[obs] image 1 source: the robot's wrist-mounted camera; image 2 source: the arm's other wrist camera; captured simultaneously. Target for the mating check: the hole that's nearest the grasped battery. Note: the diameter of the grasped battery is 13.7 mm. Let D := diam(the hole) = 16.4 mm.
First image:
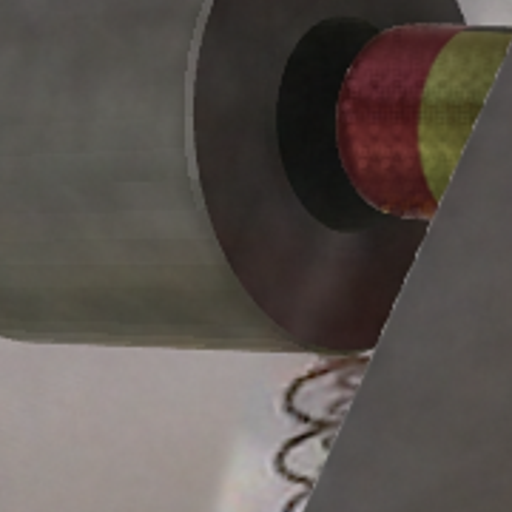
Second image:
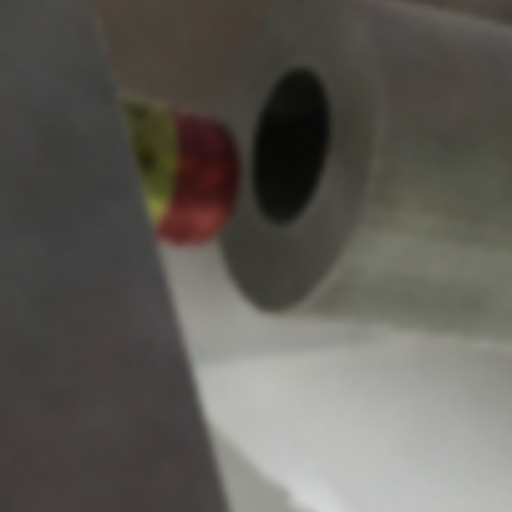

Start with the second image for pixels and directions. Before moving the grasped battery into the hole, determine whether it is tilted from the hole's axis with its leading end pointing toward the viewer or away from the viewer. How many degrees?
5° away
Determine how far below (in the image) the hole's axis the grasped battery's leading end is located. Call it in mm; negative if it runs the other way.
+5.4
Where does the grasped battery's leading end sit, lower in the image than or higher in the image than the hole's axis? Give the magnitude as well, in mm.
5.4 mm lower
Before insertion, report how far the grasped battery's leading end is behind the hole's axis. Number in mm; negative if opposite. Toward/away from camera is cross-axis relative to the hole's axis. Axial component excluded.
+0.6
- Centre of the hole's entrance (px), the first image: (349, 124)
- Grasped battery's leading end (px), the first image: (373, 118)
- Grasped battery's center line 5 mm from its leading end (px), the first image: (429, 122)
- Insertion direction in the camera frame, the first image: [-0.70, 0.06, 0.71]
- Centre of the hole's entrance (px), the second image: (289, 145)
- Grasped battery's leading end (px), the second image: (220, 186)
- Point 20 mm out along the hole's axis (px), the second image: (115, 111)
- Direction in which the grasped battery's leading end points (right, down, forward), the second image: [0.86, 0.24, 0.46]
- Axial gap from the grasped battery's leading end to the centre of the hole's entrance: 6.8 mm
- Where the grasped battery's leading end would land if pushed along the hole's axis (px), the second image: (277, 196)
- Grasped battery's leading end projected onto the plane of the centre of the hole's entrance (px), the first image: (301, 122)
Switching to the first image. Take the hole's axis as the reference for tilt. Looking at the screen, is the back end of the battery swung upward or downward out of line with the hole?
downward
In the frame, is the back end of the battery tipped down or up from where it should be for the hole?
down
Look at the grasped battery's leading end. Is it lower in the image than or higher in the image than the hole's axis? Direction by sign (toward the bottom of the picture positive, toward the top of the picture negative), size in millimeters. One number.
-0.3
